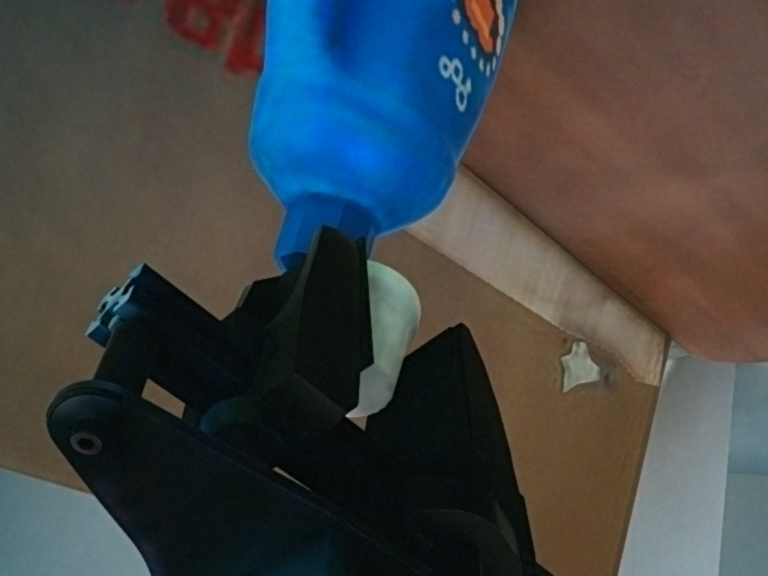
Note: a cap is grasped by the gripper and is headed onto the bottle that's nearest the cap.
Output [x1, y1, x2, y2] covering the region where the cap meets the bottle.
[140, 100, 490, 450]
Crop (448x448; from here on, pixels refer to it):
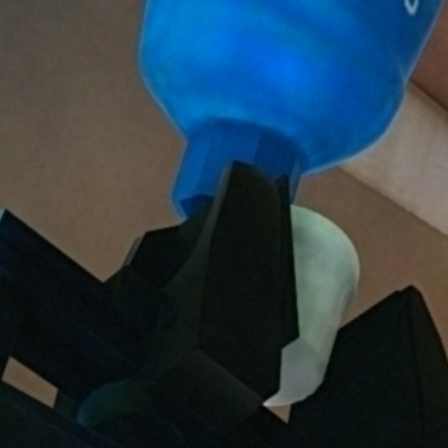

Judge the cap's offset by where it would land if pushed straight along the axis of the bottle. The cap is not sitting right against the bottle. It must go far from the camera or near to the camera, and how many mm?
Far from the camera, by 3.8 mm.

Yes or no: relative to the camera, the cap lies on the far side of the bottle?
No

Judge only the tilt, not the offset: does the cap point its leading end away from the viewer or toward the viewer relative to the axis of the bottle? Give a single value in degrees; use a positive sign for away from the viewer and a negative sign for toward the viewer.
24

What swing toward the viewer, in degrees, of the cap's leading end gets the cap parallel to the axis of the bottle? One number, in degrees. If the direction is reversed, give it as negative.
24

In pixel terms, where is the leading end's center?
(283, 257)

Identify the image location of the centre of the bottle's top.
(228, 217)

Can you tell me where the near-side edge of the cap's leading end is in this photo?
(300, 203)

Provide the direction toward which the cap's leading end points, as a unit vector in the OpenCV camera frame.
[0.15, -0.69, 0.71]

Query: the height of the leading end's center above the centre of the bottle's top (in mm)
5.7

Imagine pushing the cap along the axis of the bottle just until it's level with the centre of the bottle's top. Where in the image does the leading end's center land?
(291, 227)
